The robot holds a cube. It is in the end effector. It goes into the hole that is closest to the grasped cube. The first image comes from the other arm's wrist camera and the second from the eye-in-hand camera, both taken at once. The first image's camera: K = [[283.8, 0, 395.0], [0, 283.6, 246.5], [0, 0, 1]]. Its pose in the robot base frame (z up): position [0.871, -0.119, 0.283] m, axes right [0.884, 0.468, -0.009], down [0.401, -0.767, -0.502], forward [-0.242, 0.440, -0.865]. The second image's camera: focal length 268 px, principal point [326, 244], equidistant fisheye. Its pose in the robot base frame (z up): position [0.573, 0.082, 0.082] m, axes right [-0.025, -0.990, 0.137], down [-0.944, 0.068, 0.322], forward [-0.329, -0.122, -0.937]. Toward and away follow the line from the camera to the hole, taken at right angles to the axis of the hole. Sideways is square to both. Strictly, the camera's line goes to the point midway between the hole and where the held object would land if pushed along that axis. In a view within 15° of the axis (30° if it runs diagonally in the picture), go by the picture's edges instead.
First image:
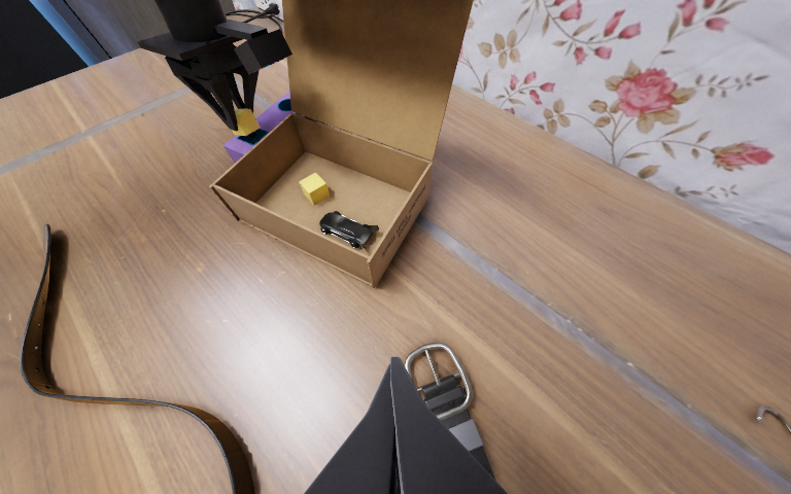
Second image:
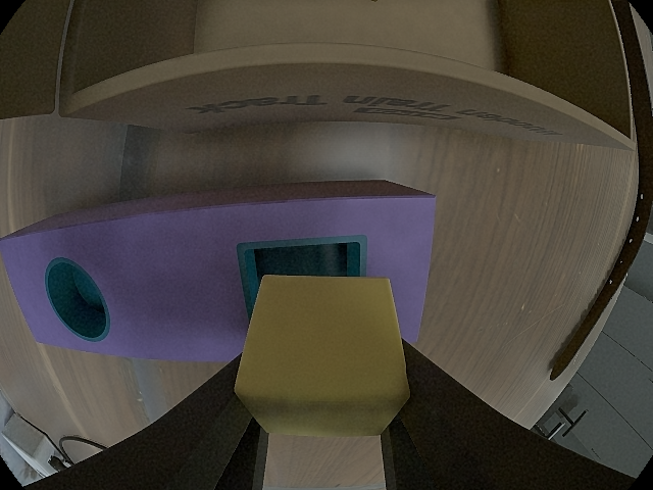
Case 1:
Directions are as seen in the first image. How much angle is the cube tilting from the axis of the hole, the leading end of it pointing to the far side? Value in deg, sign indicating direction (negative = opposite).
-20.0

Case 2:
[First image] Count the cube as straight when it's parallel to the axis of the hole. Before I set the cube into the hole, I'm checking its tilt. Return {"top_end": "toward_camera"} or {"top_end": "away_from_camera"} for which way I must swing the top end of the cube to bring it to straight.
{"top_end": "toward_camera"}

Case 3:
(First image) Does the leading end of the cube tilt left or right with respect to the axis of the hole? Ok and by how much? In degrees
right, 1.0 deg

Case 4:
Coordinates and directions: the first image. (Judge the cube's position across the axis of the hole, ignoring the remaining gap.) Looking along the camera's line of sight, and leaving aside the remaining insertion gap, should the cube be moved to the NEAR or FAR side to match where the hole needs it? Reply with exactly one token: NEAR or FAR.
FAR

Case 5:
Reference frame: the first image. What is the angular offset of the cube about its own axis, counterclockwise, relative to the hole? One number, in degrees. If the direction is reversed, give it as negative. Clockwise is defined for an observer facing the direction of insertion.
-0.7
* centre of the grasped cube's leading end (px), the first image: [247, 131]
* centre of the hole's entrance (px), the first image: [252, 135]
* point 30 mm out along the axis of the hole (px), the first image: [242, 115]
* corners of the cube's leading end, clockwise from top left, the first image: [234, 135], [249, 127], [260, 127], [245, 136]
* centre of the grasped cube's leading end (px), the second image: [325, 314]
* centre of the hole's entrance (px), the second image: [305, 297]
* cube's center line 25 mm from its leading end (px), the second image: [322, 420]
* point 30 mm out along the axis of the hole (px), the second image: [319, 386]
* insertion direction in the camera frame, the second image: [-0.14, -0.32, 0.94]
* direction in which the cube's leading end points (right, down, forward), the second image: [0.02, -0.60, 0.80]
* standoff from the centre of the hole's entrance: 8.3 mm
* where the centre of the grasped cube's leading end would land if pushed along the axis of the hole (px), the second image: [321, 297]
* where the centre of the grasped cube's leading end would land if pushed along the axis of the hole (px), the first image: [250, 136]

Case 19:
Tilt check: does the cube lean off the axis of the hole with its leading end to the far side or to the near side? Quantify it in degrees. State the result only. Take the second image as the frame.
near side, 16.7 deg
